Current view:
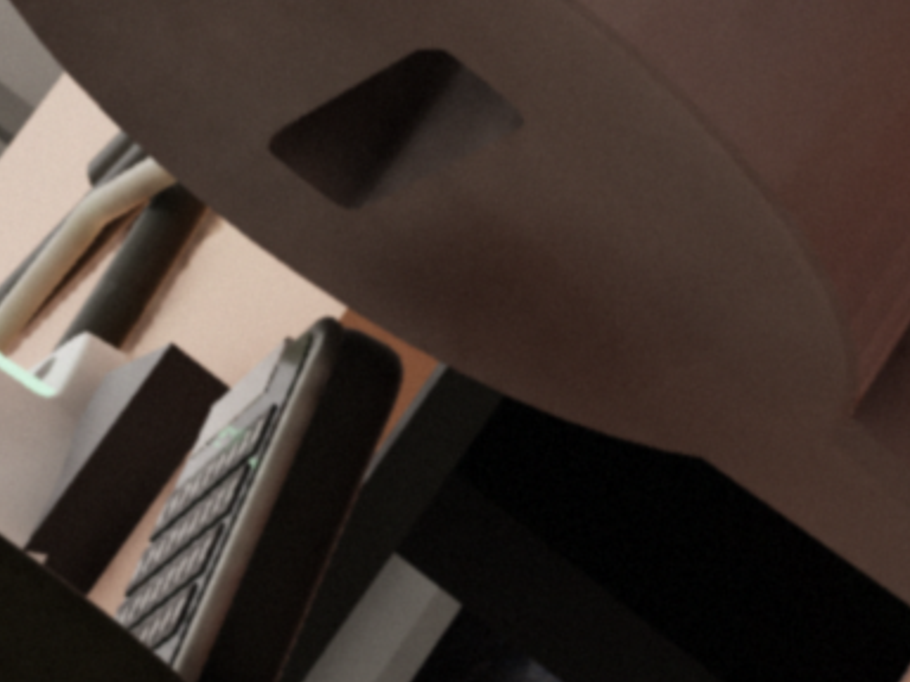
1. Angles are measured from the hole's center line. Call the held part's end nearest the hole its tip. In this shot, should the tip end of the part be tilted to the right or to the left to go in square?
It should be tilted to the right.
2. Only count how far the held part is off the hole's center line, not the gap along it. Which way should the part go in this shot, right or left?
It should go left.
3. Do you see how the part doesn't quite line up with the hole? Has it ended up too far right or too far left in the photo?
It's ended up too far right.
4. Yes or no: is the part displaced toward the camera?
No
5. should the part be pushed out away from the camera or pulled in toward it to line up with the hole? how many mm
pulled in toward the camera, 30.0 mm
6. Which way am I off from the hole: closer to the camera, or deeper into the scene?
Deeper into the scene.
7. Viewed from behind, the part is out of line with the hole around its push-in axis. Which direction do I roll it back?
Clockwise
